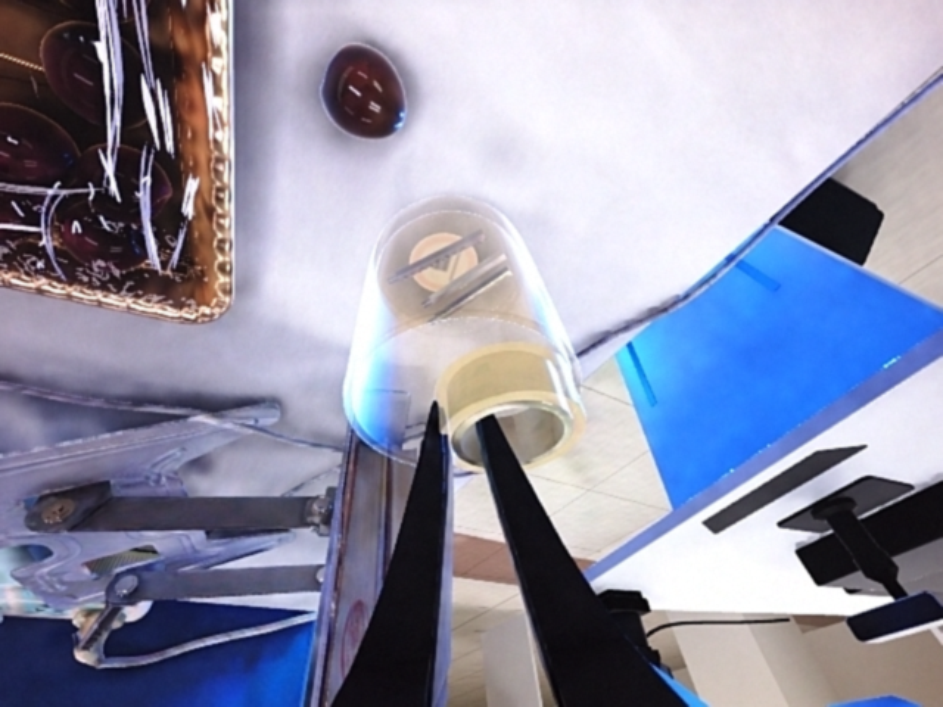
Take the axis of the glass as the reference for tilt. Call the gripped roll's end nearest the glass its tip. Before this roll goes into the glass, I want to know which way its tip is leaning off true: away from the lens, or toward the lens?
Toward the lens
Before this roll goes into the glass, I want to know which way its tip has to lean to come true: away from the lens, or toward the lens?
Away from the lens
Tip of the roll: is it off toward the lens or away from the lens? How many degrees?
Toward the lens, 3°
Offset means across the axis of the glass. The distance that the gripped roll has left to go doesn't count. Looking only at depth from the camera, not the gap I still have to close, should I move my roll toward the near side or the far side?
Toward the far side.
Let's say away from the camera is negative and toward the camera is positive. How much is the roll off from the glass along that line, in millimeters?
+13 mm
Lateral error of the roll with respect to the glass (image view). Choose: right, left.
Right
